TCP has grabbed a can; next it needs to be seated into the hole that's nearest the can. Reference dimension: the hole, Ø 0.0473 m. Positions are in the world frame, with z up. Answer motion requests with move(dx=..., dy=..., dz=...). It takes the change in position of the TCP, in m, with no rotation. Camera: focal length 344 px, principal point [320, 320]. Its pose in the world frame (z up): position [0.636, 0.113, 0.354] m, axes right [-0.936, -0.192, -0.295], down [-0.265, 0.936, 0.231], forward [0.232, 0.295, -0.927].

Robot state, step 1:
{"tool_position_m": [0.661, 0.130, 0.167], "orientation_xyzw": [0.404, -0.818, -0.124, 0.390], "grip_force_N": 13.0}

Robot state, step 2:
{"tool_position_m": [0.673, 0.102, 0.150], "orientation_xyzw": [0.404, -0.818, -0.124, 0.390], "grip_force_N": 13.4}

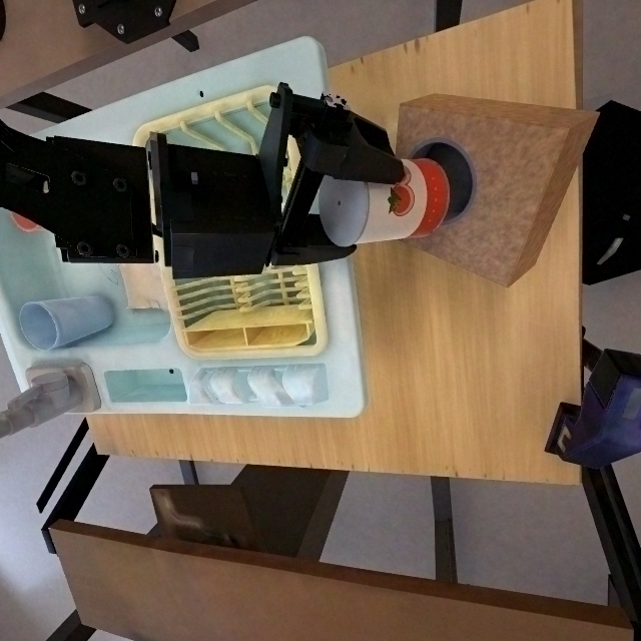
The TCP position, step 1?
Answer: [0.661, 0.130, 0.167]
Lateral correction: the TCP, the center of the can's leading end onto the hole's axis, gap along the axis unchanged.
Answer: move(dx=-0.001, dy=-0.005, dz=0.004)
